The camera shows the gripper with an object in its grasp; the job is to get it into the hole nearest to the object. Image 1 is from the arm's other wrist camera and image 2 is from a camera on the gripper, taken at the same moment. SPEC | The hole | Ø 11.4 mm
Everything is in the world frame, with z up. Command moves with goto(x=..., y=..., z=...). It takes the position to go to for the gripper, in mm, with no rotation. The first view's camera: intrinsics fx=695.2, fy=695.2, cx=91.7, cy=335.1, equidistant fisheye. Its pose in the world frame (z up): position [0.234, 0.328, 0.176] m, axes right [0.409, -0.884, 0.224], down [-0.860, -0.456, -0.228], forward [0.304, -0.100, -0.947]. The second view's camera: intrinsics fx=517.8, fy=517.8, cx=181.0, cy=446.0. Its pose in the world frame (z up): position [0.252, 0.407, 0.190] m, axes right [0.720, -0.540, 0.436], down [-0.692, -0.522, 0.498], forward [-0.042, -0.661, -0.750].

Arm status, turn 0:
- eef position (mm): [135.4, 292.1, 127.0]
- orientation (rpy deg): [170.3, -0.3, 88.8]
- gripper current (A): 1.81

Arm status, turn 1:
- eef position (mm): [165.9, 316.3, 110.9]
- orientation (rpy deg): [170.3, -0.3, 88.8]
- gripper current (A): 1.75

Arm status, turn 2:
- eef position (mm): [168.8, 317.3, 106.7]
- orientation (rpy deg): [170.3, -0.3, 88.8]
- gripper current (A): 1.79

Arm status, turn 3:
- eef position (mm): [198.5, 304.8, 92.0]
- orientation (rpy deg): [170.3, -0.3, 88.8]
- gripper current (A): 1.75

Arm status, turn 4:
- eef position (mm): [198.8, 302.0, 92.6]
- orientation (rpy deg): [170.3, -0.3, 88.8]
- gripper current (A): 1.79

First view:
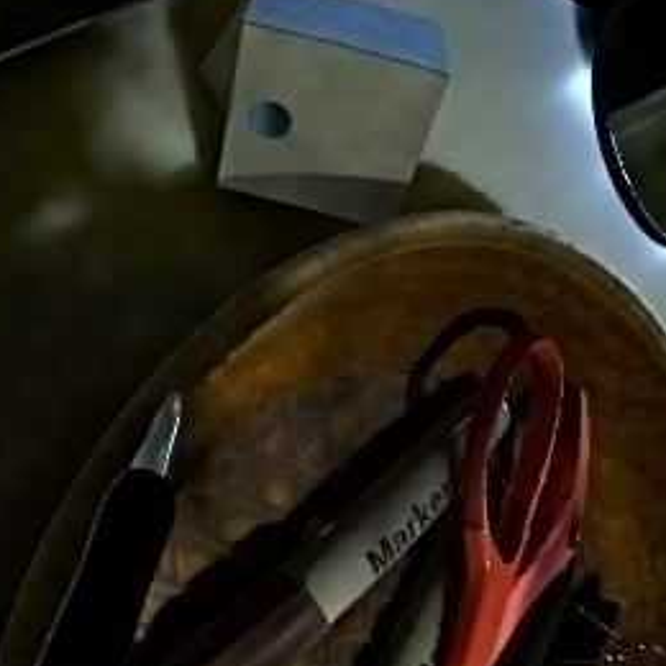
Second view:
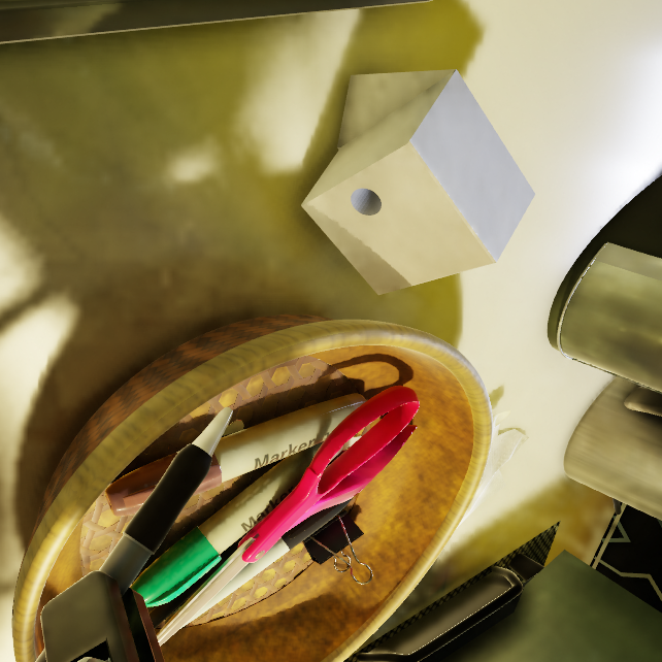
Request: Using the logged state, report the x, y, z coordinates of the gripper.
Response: [198.8, 302.0, 92.6]

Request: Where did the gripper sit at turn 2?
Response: [168.8, 317.3, 106.7]

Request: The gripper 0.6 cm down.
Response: goto(x=198.8, y=302.0, z=86.6)
